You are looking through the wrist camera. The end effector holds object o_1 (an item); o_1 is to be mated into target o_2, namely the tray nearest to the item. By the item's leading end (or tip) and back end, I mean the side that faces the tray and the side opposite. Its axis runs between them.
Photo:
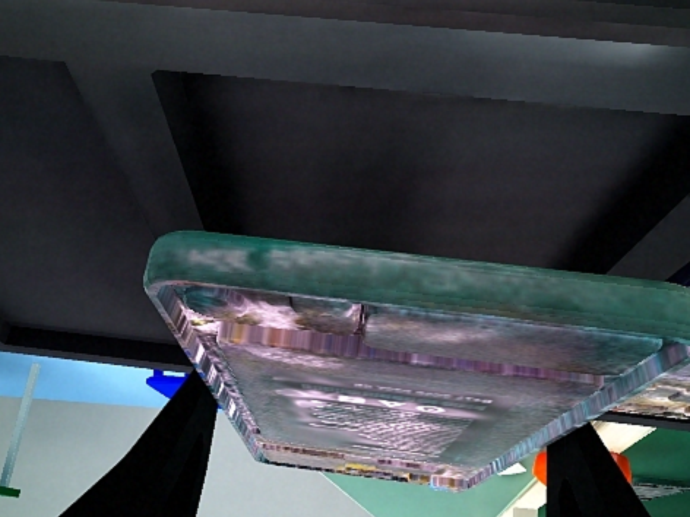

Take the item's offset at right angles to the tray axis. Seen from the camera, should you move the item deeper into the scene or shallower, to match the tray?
Deeper

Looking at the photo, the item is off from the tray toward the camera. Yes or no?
Yes
